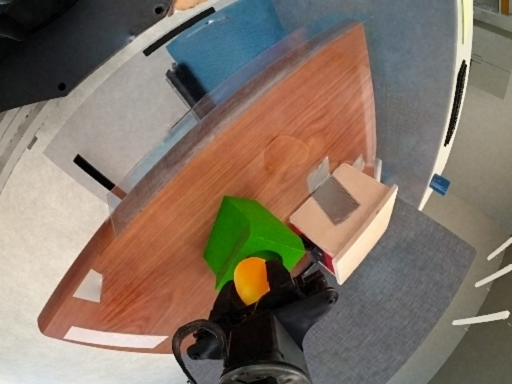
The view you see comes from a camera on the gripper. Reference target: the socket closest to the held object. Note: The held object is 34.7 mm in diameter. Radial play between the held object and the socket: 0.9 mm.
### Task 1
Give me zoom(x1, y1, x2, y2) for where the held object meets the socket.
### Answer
zoom(220, 240, 330, 350)
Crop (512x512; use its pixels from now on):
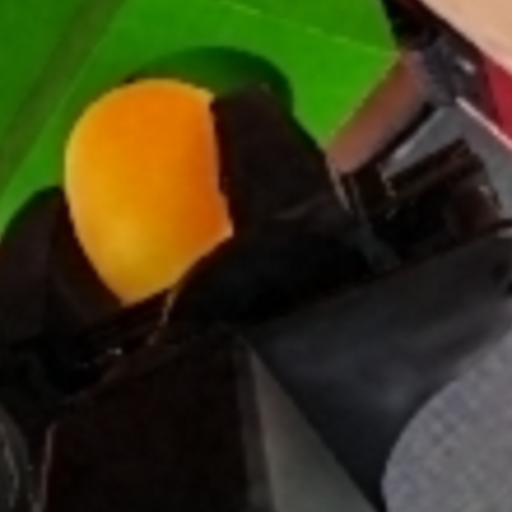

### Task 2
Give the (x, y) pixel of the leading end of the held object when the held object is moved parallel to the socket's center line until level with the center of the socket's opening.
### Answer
(154, 121)

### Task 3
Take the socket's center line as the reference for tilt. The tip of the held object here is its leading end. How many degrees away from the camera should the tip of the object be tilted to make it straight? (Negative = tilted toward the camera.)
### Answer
-26°

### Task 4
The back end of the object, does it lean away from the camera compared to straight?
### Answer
No

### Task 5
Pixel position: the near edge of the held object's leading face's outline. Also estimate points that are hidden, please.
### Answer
(149, 78)

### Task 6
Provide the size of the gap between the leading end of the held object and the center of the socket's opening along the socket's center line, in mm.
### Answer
11 mm

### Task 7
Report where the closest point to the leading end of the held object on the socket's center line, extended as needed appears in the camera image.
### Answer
(208, 155)

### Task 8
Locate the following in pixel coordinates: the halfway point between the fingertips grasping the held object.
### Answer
(165, 192)

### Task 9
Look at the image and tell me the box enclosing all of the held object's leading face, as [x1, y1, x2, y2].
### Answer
[66, 78, 250, 242]

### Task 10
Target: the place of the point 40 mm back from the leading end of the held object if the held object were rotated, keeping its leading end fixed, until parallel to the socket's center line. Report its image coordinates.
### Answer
(174, 344)

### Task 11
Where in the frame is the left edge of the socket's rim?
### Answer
(109, 122)

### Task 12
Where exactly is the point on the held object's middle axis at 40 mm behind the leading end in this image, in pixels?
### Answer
(157, 269)

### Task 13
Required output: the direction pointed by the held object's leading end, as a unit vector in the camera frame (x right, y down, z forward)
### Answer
[0.00, -0.06, 1.00]

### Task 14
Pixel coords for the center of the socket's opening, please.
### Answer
(202, 113)
